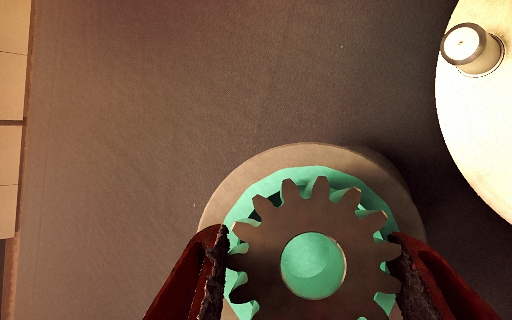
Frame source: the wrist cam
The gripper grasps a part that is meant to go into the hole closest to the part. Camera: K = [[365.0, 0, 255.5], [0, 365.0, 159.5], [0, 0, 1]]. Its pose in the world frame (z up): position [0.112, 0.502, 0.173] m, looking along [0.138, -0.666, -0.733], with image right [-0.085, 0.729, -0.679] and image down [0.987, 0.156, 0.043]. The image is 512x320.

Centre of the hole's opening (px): (309, 259)
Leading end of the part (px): (304, 251)
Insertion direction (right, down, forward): [0.06, 0.02, 1.00]
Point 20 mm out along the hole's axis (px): (316, 277)
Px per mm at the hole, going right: 3.1

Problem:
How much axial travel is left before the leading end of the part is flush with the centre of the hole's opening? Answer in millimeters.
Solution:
Can't tell exactly when looking along the axis: roughly 3 to 16 mm. A look from the side would settle it.
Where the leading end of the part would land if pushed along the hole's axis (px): (302, 247)
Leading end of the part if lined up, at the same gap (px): (311, 264)

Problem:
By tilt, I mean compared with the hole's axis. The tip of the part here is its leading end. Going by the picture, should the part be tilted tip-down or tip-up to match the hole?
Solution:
tip-up

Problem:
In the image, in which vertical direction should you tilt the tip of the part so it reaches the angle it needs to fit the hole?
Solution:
Up

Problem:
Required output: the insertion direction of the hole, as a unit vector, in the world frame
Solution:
[0.15, -0.62, -0.77]

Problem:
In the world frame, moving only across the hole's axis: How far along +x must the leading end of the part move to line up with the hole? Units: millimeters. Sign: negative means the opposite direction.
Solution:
4

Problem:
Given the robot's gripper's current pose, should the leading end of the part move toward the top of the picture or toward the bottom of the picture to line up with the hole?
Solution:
Down

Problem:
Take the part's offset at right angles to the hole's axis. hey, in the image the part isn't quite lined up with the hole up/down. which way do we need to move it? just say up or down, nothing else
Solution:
down

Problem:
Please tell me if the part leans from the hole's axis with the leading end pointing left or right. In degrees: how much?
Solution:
0°

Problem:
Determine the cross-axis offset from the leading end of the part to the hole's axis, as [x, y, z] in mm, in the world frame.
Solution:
[3.5, 2.4, -1.2]
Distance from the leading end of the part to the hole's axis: 4 mm
